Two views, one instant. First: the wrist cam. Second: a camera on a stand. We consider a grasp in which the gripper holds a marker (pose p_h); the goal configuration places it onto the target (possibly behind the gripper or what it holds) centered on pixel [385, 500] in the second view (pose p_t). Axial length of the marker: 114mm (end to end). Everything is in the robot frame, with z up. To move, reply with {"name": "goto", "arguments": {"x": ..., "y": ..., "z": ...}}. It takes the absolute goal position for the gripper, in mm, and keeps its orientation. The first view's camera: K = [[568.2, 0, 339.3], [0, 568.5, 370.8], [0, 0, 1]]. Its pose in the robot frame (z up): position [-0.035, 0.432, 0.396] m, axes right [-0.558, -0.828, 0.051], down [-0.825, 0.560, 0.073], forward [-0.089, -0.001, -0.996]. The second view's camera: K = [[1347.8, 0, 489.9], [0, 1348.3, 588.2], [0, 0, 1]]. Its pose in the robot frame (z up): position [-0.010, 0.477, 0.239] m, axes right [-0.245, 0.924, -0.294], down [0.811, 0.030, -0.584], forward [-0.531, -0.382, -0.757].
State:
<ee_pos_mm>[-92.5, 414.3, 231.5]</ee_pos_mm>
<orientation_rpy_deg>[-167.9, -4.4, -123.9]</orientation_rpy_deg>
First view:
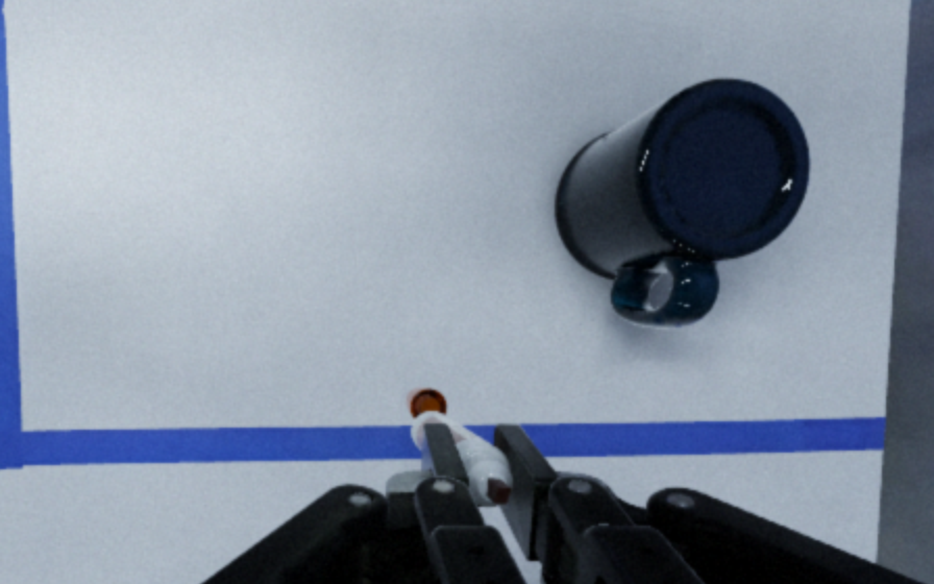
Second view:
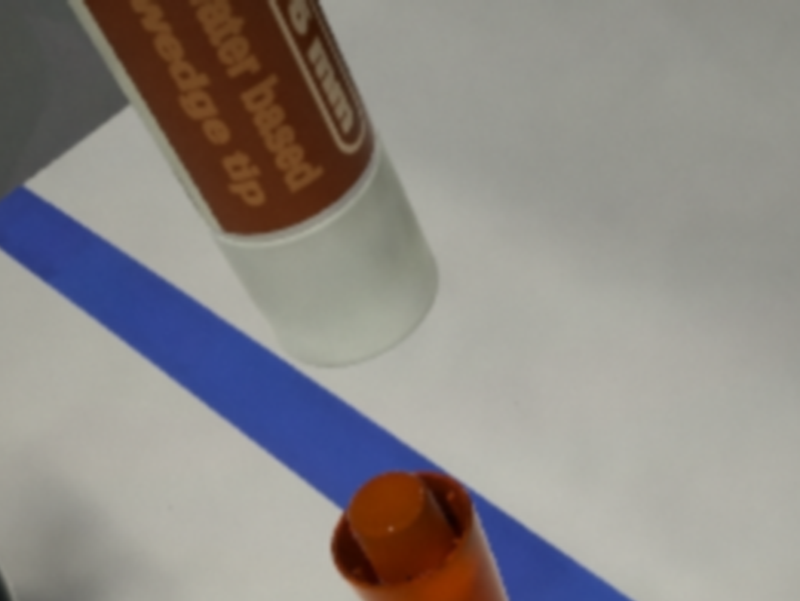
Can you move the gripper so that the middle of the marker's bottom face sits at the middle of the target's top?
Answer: {"name": "goto", "arguments": {"x": -91.2, "y": 406.3, "z": 202.0}}
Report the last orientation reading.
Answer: [-167.9, -4.4, -123.9]
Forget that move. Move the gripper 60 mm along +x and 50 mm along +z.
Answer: {"name": "goto", "arguments": {"x": -32.5, "y": 414.3, "z": 281.5}}
